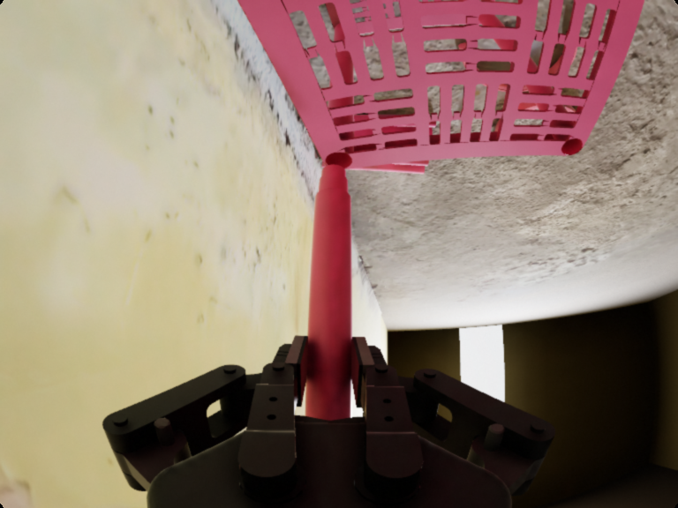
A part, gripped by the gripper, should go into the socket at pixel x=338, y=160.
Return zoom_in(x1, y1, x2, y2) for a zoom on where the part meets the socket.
zoom_in(260, 110, 410, 260)
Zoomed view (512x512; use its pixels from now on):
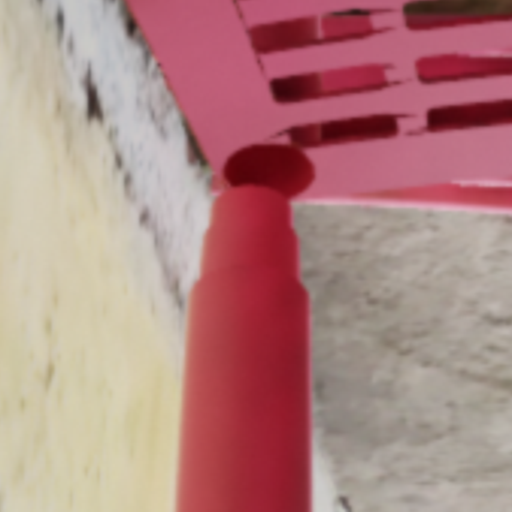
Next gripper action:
Tilt the part's tail end 5° further from the camera, pivoting on its leading end. Move the part 3.6 mm to the right and 9.5 mm further from the camera. Then guide it straight in.
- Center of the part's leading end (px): [251, 213]
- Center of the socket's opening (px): [269, 172]
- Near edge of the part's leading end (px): [252, 185]
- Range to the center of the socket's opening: 23.6 cm
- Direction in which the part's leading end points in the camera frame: [0.01, -0.90, 0.44]
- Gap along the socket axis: 19.8 mm
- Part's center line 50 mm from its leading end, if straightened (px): [242, 422]
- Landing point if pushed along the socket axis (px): [254, 145]
